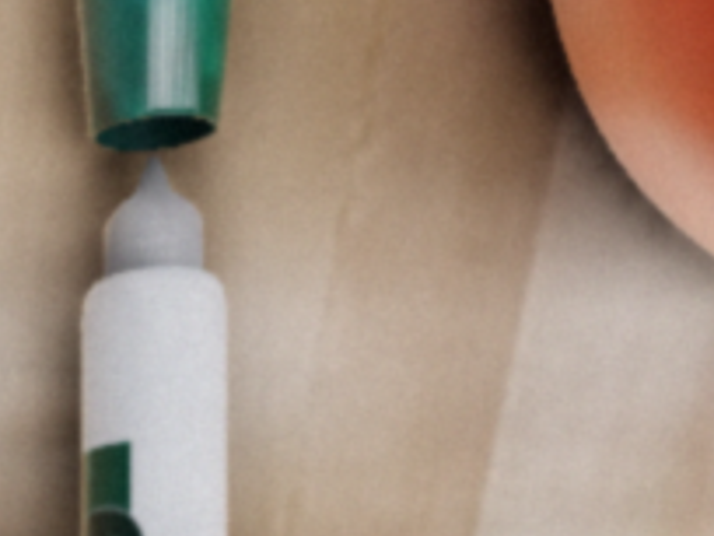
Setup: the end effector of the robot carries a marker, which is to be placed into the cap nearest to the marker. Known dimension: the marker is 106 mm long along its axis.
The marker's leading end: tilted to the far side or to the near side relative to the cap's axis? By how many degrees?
far side, 8.0 degrees

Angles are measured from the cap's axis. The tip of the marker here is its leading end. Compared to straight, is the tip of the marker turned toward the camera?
No
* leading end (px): [153, 158]
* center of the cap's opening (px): [154, 133]
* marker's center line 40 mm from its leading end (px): [153, 497]
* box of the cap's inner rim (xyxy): [94, 115, 214, 150]
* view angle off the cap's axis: 75.6 degrees
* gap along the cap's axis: 2.3 mm
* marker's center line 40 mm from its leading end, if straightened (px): [151, 501]
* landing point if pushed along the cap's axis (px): [153, 138]
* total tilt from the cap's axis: 8.0 degrees
